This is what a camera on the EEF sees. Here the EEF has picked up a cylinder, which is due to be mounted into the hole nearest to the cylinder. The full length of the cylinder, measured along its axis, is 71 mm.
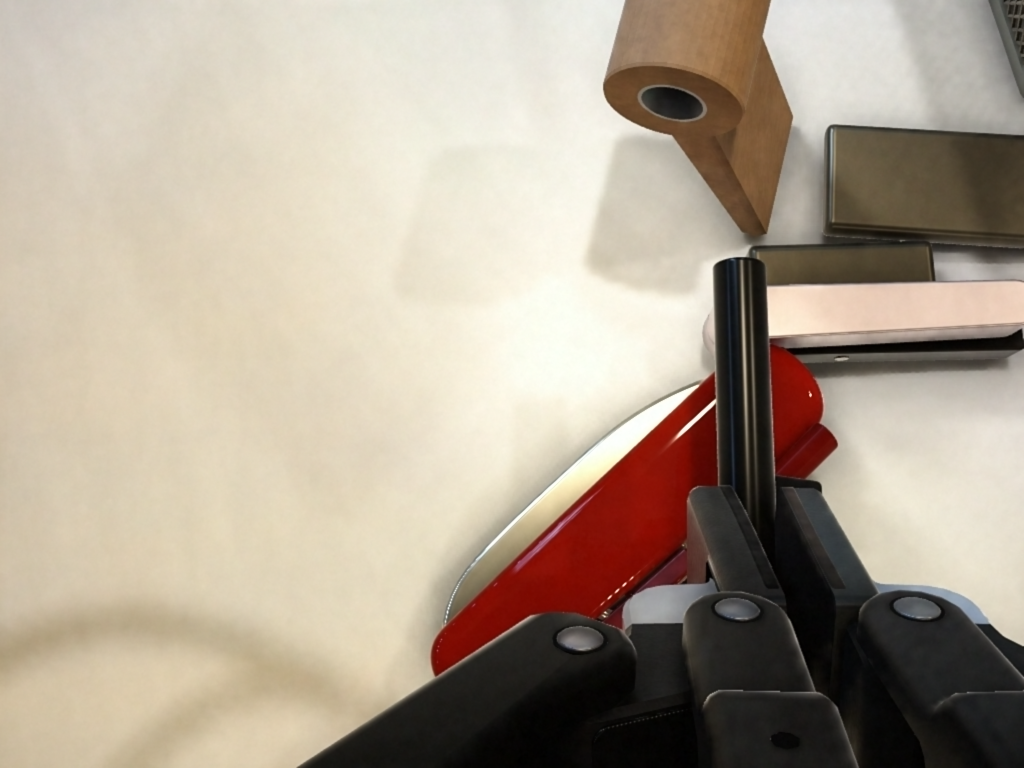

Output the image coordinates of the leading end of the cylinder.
(739, 265)

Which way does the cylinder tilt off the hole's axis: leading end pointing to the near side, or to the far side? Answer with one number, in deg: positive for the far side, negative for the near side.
1

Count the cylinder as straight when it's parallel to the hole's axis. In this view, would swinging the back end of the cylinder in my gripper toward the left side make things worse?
No

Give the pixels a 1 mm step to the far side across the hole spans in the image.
2.9

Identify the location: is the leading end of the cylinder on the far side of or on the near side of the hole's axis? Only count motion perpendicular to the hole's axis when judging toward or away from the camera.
Far side

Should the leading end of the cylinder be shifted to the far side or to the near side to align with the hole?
Near side

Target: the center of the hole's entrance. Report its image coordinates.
(672, 103)

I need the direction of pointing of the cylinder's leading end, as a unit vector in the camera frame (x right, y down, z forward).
[0.02, -0.97, 0.23]

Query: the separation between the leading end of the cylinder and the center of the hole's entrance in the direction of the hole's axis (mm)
22.4

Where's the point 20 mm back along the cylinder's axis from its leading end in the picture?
(743, 383)

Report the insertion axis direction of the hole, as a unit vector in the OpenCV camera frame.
[0.25, -0.95, 0.19]

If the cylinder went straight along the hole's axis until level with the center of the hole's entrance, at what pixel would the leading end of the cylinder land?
(767, 142)

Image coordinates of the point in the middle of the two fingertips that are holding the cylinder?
(749, 547)

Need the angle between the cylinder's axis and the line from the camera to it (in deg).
71
